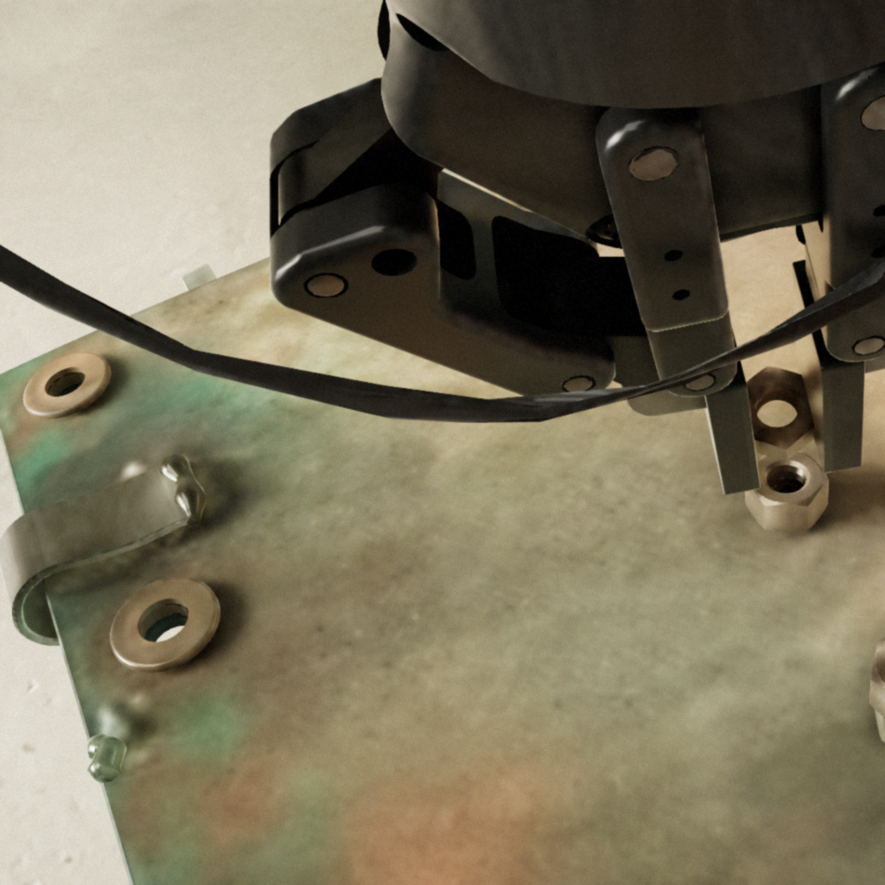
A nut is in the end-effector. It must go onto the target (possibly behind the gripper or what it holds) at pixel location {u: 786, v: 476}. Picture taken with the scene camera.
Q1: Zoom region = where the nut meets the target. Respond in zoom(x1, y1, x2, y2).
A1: zoom(620, 310, 880, 570)
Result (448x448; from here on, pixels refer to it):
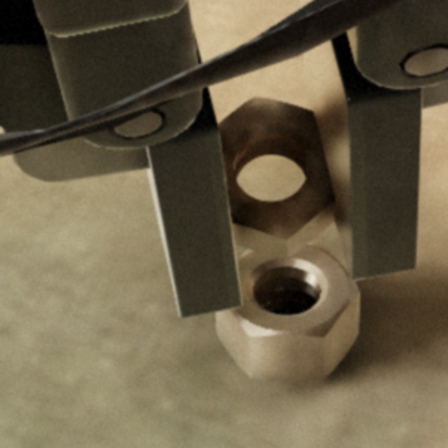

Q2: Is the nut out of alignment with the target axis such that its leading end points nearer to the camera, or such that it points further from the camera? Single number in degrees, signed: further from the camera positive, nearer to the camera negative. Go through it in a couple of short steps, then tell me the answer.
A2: If it were straight, the nut would be seen about 45° from end-on
It's seen about 17° from end-on
Its back end leans 45 - 17 = 28° nearer to the camera, so its leading end points further from the camera
So: 28

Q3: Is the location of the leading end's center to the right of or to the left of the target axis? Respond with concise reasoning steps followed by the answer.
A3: Leading end at (271, 189), target at (286, 286)
Gap along the axis ≈ 17.9 mm
Pushed straight on, it lands at (272, 299)
Its miss has a component of 14.2 px to the left
Scale that way ≈ 8.98 px/mm
Offset = 14.2 / 8.98 = 1.6 mm
So: Left

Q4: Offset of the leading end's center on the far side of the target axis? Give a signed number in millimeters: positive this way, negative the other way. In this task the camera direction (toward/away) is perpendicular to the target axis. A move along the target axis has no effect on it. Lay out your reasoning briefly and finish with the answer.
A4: Leading end at (271, 189), target at (286, 286)
Gap along the axis ≈ 17.9 mm
Pushed straight on, it lands at (272, 299)
Its miss has a component of 13.1 px nearer to the camera
Scale that way ≈ 6.43 px/mm
Offset = 13.1 / 6.43 = 2.0 mm
So: -2.0

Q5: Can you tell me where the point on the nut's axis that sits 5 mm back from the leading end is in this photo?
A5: (270, 175)

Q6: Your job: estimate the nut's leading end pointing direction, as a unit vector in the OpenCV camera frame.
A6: [0.25, 0.28, 0.93]

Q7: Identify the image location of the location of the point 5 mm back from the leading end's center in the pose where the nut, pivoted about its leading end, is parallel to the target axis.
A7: (270, 157)
